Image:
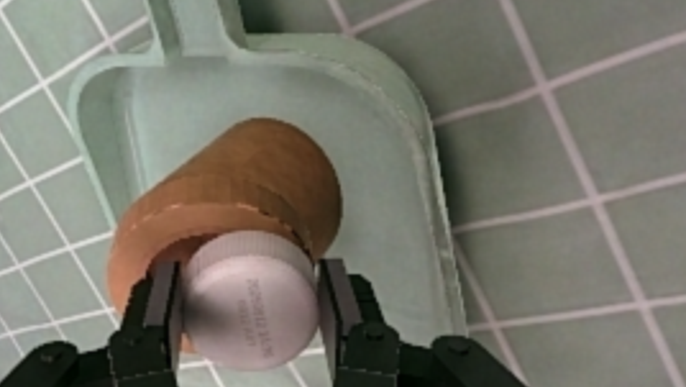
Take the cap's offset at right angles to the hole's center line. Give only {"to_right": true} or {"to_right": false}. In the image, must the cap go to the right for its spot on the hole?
{"to_right": false}
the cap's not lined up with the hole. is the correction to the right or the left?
to the left
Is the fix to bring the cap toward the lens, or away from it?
Away from the lens, 5.1 mm.
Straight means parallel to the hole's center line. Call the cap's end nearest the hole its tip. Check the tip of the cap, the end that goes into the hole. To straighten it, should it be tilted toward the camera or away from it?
Toward the camera
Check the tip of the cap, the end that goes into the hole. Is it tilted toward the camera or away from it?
Away from it
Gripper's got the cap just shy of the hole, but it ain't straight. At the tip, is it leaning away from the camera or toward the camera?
Away
